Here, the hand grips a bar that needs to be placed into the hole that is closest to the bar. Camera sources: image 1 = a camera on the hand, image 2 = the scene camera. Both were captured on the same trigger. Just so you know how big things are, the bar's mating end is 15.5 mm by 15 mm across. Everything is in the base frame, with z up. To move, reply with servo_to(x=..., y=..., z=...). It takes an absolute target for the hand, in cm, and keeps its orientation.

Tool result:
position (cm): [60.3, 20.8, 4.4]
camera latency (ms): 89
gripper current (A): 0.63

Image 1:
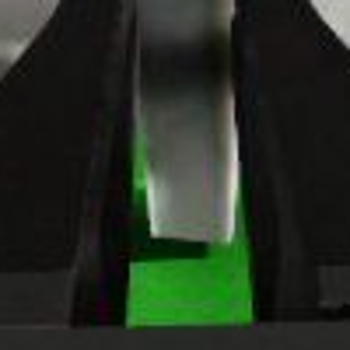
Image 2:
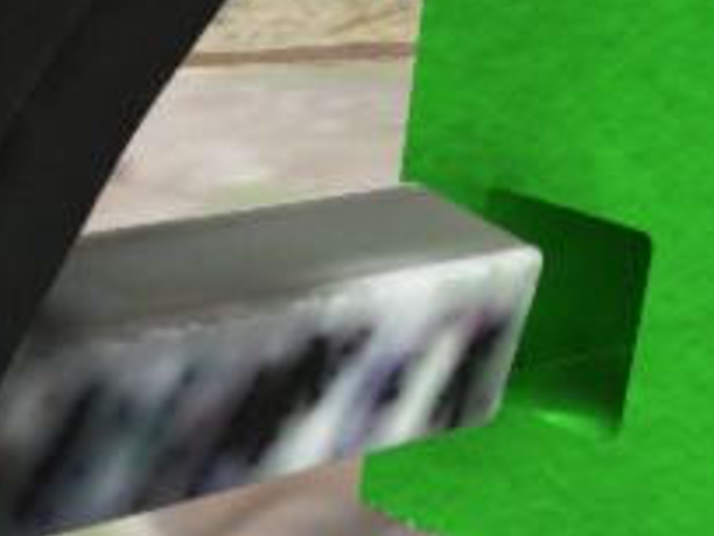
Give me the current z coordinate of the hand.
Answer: 4.4
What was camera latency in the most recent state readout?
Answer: 89 ms
